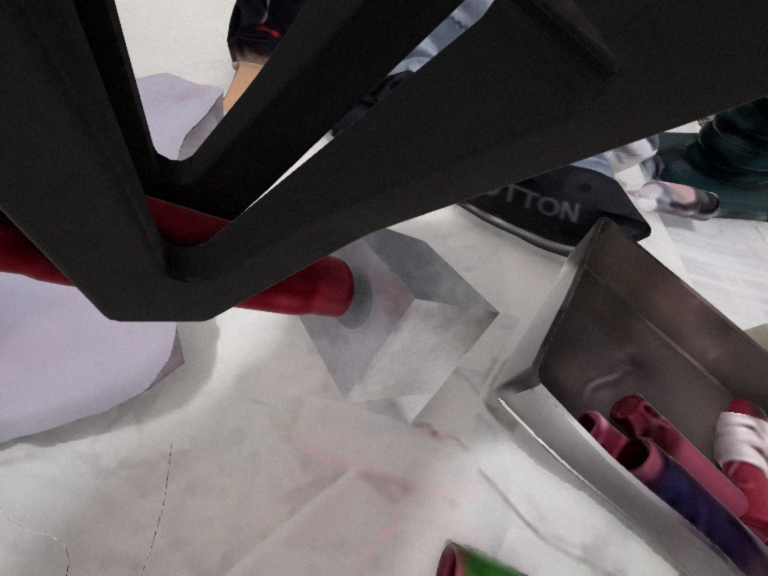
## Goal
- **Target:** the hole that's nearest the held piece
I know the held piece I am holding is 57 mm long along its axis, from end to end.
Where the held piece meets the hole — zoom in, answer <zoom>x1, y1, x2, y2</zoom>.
<zoom>230, 180, 420, 370</zoom>
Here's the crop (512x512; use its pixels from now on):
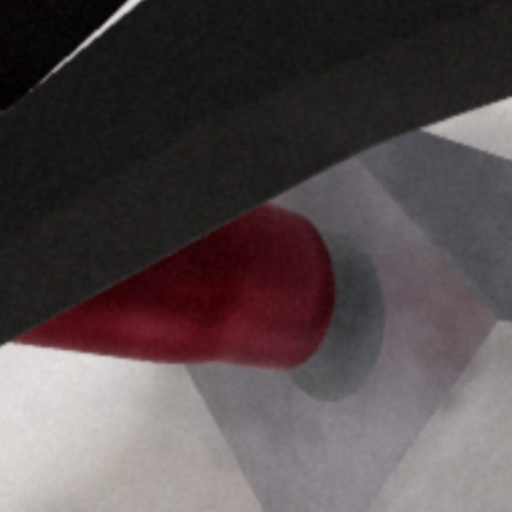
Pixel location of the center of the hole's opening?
(323, 310)
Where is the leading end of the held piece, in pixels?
(280, 288)
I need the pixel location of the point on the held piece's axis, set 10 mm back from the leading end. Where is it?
(181, 266)
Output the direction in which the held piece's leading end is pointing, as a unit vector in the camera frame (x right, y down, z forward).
[0.65, 0.16, 0.74]
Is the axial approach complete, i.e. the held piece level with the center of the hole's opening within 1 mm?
No
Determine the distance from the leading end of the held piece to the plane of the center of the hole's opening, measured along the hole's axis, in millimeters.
6 mm
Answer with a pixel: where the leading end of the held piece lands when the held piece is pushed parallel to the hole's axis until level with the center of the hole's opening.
(337, 297)
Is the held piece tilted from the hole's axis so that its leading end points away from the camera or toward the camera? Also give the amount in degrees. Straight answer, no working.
Away, 4 degrees
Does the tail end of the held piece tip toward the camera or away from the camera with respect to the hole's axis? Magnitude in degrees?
Toward, 4 degrees
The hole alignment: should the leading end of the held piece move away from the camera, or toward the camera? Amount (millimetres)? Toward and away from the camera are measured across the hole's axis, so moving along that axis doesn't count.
Away, 2 mm
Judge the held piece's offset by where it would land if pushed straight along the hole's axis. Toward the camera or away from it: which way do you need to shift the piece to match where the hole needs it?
Away
